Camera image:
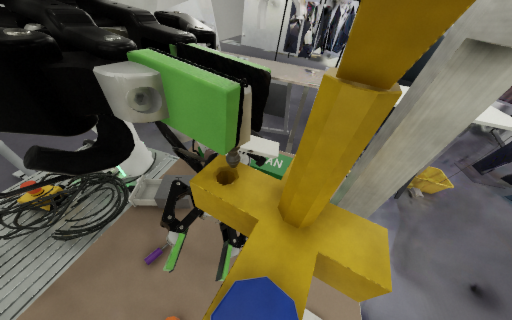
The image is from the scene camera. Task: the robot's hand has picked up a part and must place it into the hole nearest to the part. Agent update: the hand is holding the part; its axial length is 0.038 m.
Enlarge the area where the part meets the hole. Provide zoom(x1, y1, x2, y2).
zoom(170, 120, 270, 220)
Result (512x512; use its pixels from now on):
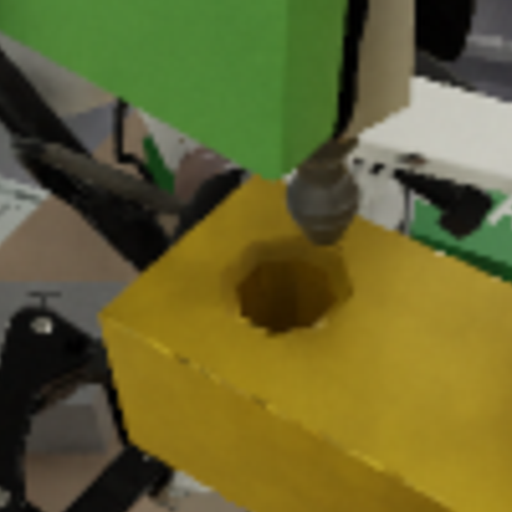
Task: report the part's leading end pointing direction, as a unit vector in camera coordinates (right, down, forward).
[-0.05, 0.76, 0.65]
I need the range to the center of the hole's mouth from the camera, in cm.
8.4 cm
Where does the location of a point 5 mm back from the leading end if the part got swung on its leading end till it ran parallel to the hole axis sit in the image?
[325, 197]
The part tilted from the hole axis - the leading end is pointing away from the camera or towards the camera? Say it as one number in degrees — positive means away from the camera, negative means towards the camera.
-3
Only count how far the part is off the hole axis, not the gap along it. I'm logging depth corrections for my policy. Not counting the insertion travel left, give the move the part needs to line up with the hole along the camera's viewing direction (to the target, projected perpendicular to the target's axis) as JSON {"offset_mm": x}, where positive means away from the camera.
{"offset_mm": -5.1}
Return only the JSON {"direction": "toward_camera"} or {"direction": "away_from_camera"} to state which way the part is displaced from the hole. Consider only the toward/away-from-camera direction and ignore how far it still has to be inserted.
{"direction": "away_from_camera"}
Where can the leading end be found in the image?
[325, 234]
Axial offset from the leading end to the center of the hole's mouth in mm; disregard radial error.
1.4 mm
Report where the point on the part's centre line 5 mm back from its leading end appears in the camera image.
[323, 195]
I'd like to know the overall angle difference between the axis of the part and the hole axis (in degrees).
4
